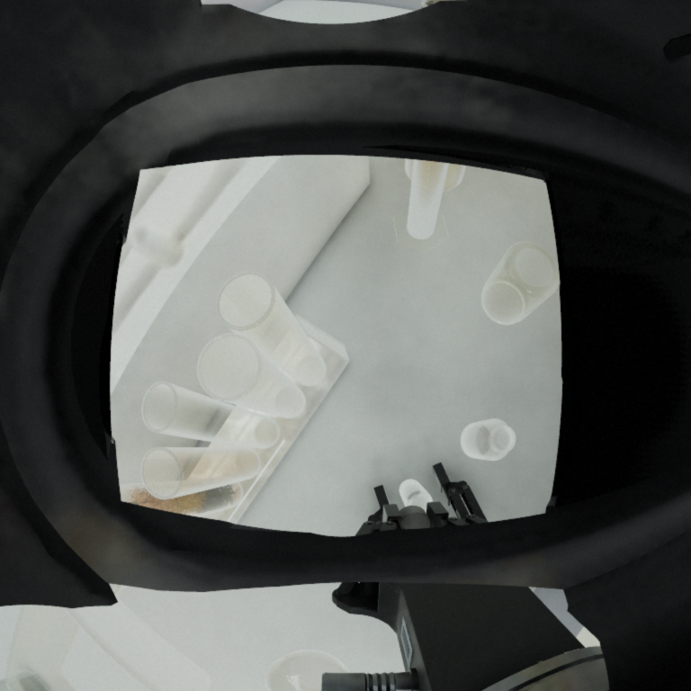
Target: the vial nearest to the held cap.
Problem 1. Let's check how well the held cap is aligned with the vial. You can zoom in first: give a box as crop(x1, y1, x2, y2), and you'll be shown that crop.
crop(360, 460, 460, 560)
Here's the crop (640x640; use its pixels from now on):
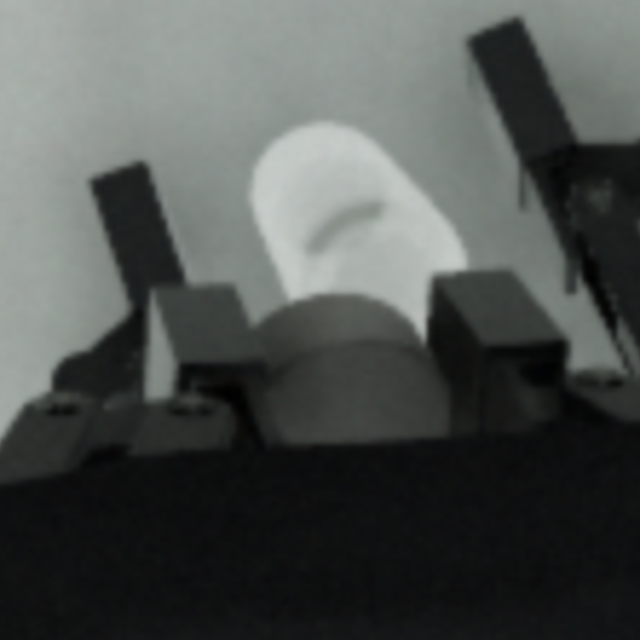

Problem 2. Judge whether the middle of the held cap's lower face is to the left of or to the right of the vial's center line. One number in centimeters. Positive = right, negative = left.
-0.99

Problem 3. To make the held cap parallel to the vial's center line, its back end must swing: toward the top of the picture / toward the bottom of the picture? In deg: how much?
13 deg up

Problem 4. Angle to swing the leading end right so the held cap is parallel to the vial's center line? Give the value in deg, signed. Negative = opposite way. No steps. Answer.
6

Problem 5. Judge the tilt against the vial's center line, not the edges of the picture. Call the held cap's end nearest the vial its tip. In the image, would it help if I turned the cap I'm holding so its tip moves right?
Yes

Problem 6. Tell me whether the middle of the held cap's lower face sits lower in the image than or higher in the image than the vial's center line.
lower

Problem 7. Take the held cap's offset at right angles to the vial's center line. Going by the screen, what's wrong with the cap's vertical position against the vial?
It's low

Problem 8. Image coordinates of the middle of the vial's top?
[391, 300]

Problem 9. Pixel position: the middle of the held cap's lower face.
[324, 383]

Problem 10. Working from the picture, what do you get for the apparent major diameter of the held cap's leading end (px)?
216

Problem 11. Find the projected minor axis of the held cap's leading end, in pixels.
176

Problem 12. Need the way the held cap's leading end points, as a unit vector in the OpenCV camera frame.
[-0.01, 0.05, 1.00]

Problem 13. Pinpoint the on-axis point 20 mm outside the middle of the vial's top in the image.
[416, 338]

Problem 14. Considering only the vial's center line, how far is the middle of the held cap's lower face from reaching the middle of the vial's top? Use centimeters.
Hard to tell when looking along the axis: about 1.80 to 4.40 cm. A side view would settle it.

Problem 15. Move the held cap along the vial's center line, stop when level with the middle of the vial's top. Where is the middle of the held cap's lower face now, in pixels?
[300, 325]
